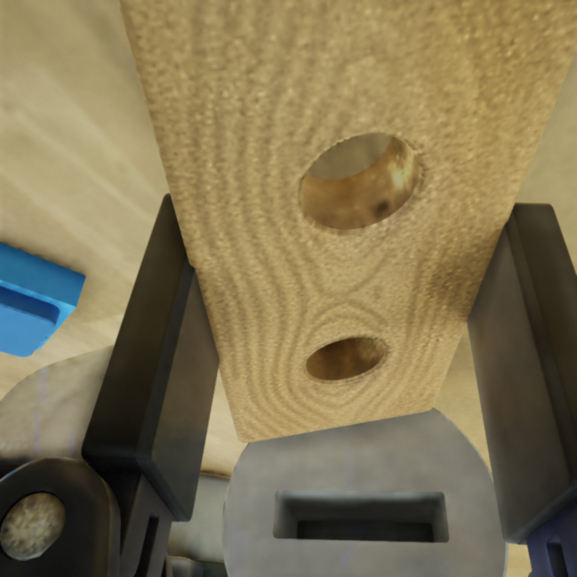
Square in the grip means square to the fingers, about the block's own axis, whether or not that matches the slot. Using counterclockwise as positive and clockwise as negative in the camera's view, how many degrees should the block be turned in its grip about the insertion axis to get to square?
-14°

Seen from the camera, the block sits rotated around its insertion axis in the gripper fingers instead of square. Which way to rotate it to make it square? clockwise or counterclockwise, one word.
clockwise

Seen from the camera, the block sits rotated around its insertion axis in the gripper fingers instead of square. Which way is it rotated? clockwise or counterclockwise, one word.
counterclockwise

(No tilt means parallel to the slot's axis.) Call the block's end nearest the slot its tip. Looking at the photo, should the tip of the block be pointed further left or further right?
It should be pointed further right.

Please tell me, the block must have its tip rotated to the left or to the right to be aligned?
To the right.

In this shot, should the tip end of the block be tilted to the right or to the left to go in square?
It should be tilted to the right.

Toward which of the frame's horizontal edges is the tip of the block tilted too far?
Toward the bottom edge

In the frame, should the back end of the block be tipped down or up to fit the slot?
down

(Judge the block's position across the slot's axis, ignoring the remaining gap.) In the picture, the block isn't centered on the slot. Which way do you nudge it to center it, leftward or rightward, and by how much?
Rightward, 2.9 mm

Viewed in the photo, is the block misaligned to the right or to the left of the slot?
Left

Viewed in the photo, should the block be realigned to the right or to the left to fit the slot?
Right

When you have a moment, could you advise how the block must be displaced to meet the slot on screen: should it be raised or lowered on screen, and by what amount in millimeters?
Lowered, 15.8 mm

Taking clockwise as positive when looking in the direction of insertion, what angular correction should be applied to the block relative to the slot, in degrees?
13°
